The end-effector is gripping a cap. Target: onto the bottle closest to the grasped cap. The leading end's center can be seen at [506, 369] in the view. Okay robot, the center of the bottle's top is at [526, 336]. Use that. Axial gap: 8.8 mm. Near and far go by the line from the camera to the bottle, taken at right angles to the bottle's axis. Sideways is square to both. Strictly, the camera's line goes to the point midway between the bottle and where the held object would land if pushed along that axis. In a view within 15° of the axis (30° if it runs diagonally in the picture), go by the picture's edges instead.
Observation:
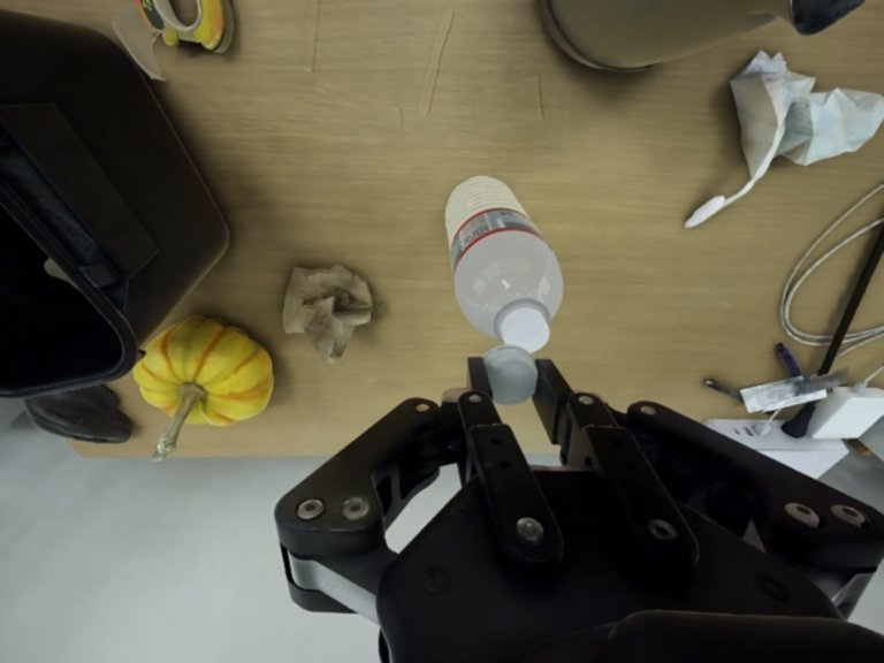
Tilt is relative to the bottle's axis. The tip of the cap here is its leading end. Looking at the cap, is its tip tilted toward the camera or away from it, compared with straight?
away
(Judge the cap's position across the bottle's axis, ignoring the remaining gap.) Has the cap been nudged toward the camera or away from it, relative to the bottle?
Away from it
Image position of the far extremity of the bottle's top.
[531, 353]
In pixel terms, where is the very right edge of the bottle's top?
[549, 330]
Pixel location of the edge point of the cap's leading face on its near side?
[498, 345]
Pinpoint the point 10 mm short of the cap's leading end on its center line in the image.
[509, 381]
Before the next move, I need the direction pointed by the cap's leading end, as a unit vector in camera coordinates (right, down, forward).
[0.02, -0.43, 0.90]
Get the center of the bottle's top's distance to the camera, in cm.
17.8 cm
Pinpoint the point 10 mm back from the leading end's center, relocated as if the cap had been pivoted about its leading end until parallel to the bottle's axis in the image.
[510, 384]
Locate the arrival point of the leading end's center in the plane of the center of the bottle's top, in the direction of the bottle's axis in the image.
[503, 358]
